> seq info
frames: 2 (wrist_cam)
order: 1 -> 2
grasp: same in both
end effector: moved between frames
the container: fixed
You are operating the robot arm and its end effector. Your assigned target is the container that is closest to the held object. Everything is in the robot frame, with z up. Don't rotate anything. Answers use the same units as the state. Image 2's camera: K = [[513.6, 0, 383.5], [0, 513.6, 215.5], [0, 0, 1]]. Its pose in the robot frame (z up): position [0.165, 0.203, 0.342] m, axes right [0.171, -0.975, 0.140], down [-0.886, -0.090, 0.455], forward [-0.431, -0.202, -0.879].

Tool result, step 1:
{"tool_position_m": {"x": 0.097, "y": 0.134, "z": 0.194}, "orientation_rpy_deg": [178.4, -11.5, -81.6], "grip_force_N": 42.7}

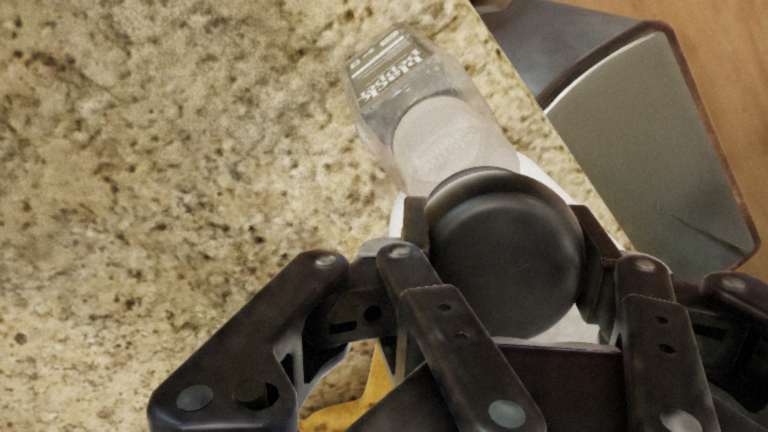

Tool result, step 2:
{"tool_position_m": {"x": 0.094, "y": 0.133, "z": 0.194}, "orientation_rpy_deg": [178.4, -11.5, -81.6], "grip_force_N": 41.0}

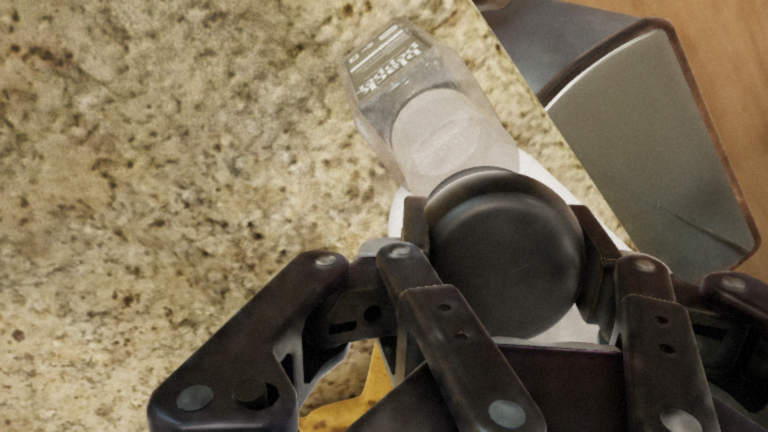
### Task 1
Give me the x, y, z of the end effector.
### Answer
{"x": 0.094, "y": 0.133, "z": 0.194}
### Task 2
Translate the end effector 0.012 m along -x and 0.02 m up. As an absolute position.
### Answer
{"x": 0.082, "y": 0.133, "z": 0.214}
